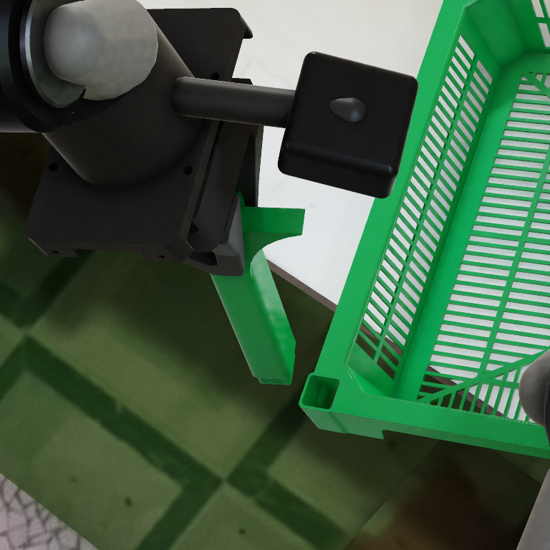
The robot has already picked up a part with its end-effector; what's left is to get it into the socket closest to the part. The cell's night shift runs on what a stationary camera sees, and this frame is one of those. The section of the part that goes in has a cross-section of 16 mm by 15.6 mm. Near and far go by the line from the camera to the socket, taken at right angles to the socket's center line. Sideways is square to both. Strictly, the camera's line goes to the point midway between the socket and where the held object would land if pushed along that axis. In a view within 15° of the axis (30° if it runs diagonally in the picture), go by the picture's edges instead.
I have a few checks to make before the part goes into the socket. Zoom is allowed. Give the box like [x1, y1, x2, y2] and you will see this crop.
[180, 290, 380, 490]
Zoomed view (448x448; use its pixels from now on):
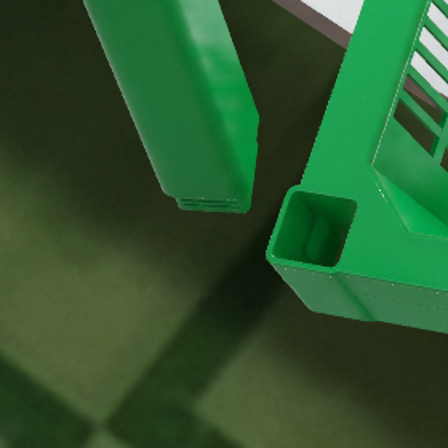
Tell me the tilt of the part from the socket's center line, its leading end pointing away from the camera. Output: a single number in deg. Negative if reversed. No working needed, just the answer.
9.8
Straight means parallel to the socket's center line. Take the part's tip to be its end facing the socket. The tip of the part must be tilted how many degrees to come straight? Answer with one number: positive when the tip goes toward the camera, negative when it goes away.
+9.8°
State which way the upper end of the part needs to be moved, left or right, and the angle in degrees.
Left, 7.8 degrees
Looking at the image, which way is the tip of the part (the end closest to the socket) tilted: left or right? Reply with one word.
left
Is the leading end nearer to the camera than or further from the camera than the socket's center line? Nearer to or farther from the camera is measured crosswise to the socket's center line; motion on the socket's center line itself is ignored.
further
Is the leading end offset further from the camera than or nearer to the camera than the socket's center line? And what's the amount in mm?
further, 7 mm
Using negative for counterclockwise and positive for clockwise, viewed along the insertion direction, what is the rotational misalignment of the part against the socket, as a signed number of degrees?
-12.1°
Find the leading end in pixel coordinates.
(217, 177)
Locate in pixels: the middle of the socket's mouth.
(314, 229)
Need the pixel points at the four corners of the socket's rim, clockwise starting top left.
(293, 189), (359, 201), (336, 268), (270, 256)
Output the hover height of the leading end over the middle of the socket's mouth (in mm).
29 mm
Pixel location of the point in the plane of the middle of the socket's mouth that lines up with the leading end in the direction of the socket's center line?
(265, 235)
